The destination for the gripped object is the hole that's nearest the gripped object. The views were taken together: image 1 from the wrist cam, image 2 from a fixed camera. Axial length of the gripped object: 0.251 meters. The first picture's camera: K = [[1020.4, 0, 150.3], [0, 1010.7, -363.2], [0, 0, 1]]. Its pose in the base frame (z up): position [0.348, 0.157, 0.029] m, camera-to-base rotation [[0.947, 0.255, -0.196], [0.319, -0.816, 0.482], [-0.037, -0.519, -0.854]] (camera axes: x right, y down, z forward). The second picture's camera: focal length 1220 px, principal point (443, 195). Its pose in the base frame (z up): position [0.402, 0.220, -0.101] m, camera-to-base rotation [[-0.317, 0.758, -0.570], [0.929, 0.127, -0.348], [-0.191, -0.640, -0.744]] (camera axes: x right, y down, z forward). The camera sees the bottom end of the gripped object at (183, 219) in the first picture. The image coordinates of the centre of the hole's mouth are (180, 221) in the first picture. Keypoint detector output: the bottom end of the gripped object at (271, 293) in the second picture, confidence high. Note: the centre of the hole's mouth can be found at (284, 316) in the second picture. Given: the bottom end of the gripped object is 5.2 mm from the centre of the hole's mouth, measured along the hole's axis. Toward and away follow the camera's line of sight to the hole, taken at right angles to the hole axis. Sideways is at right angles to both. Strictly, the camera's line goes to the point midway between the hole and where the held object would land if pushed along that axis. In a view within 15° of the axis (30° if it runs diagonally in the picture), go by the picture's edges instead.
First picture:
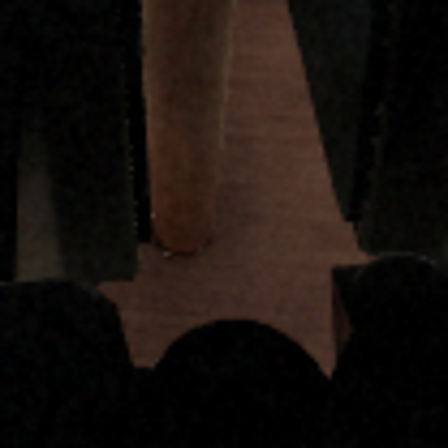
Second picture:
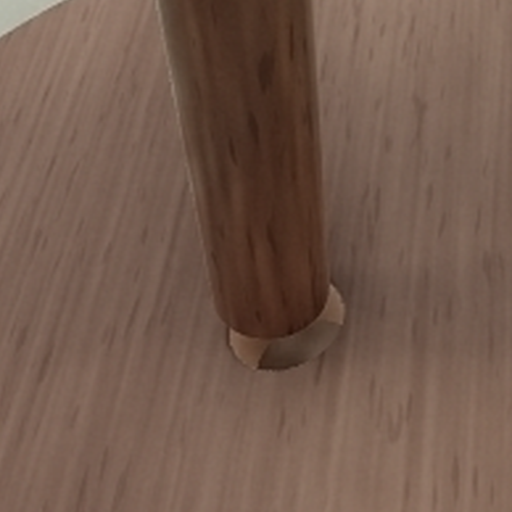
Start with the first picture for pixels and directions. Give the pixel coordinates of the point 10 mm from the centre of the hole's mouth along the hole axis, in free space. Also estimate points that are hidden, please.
(179, 219)
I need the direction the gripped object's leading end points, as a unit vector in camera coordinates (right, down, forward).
[0.02, 0.70, 0.71]
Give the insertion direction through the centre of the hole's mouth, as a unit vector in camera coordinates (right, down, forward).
[0.04, 0.52, 0.85]
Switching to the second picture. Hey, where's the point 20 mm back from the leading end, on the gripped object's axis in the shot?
(255, 167)
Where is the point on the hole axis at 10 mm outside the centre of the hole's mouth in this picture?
(255, 260)
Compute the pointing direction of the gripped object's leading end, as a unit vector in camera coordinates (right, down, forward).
[-0.04, 0.64, 0.77]
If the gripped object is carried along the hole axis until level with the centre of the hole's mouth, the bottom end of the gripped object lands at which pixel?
(285, 322)
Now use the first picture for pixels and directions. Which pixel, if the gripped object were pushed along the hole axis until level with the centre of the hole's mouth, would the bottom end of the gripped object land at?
(183, 219)
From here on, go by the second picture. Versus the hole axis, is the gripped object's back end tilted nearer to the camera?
yes
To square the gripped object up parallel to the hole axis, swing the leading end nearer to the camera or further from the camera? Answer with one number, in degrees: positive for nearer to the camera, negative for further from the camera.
7
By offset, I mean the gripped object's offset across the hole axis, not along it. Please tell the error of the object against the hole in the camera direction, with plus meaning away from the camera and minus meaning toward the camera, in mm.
-0.7 mm
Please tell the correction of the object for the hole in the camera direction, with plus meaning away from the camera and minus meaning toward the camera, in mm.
+0.7 mm
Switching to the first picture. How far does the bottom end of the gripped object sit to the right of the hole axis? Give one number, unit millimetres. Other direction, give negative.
0.7
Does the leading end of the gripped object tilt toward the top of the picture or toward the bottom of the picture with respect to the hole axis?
down
